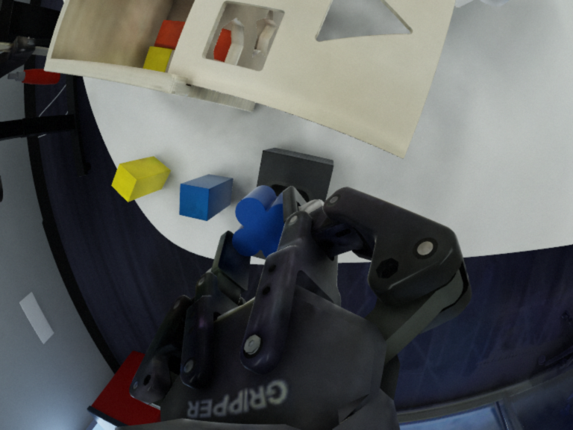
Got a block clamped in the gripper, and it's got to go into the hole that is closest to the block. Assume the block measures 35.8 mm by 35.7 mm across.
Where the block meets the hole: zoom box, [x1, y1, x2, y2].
[210, 130, 340, 260]
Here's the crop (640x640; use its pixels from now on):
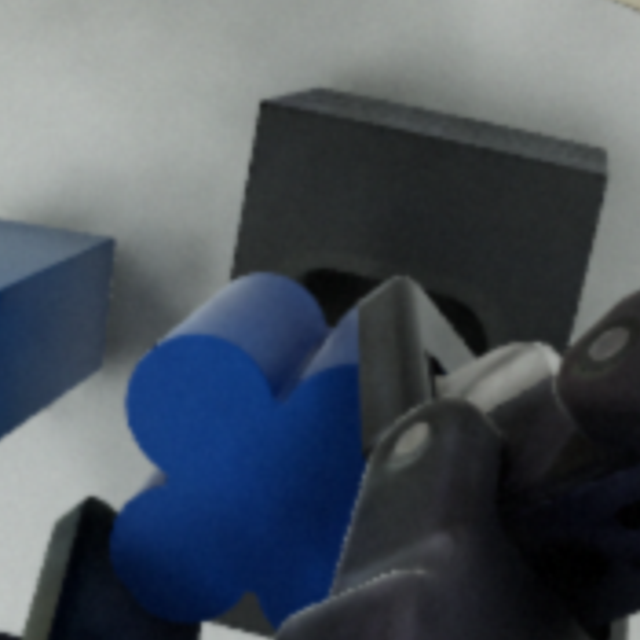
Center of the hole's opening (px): (369, 387)
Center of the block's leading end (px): (317, 407)
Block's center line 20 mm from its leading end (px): (294, 450)
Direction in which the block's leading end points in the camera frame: [0.11, -0.28, 0.95]
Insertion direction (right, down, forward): [0.16, -0.29, 0.94]
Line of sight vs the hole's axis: 18 degrees
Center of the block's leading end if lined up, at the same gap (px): (325, 455)
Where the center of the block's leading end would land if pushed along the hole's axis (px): (362, 345)

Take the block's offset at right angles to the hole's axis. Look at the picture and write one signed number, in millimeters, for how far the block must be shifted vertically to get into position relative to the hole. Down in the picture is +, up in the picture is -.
+7.2 mm

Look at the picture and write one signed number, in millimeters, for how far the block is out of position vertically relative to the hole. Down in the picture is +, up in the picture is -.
-7.2 mm

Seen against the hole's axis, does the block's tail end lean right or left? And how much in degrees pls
3 degrees right
